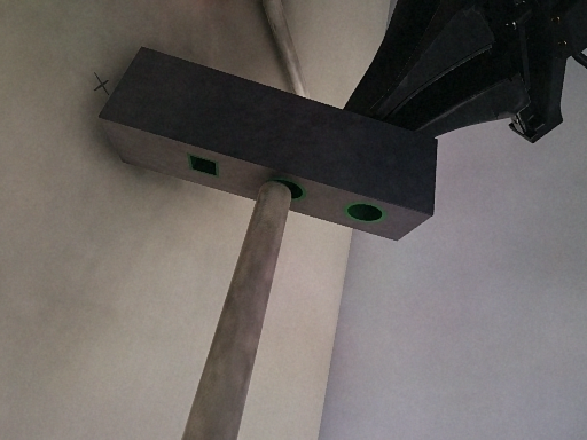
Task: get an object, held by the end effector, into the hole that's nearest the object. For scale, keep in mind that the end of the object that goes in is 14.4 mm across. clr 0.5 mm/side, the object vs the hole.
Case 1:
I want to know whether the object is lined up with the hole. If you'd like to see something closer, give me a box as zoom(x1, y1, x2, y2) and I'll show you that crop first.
zoom(180, 150, 330, 300)
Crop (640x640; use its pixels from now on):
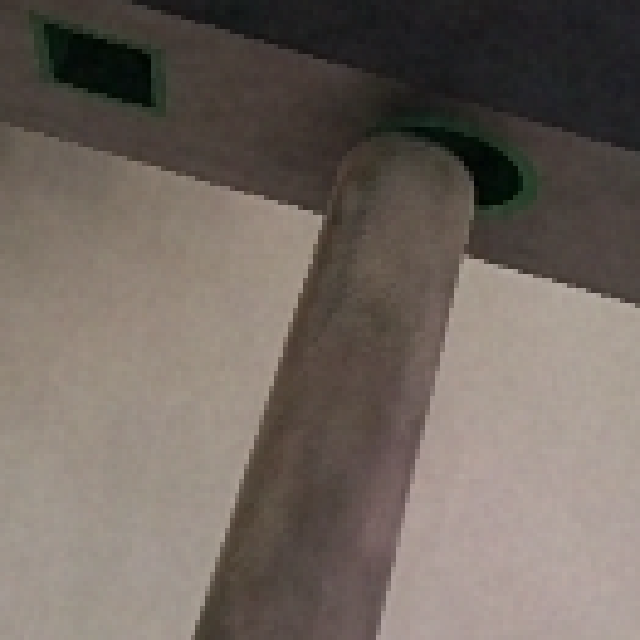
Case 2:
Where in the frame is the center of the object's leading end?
(411, 171)
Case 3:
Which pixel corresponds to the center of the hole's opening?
(449, 169)
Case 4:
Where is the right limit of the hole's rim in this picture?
(520, 189)
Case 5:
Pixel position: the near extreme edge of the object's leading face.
(423, 126)
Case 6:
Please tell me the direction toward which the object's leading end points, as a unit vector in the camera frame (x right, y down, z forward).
[0.16, -0.77, 0.62]
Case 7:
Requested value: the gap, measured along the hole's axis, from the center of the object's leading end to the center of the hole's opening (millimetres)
1
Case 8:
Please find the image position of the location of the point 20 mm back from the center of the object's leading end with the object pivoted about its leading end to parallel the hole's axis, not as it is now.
(362, 343)
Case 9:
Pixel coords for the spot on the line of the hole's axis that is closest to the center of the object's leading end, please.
(446, 179)
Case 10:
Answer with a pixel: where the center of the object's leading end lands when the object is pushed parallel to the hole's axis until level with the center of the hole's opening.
(414, 160)
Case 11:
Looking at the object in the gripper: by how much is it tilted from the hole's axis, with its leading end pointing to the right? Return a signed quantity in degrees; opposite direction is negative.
-1
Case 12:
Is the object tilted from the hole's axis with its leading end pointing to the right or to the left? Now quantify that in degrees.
1 degree left
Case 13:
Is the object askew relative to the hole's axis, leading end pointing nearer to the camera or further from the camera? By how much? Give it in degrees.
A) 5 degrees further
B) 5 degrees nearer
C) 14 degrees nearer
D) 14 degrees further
D
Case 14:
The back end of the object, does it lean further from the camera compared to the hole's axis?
no
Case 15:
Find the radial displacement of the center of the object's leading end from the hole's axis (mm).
4
